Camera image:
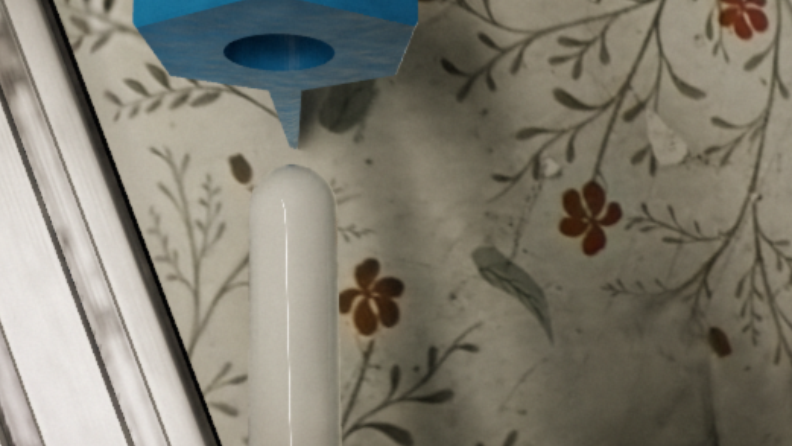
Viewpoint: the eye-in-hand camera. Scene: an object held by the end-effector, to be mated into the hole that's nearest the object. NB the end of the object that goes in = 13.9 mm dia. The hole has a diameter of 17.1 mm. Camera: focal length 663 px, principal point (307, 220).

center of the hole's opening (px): (279, 53)
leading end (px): (292, 164)
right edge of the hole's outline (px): (334, 54)
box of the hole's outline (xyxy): [223, 33, 334, 70]
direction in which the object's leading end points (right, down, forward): [-0.01, -1.00, -0.05]
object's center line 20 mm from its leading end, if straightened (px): (292, 298)

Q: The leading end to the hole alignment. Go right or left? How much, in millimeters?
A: 2 mm left

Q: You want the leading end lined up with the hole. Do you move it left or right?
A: left

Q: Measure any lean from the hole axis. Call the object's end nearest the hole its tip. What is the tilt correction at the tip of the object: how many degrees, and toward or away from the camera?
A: 7.6° away from the camera

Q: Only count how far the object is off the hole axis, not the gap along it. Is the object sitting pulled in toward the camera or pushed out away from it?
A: Pulled in toward the camera, 2 mm.

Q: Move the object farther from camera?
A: Yes
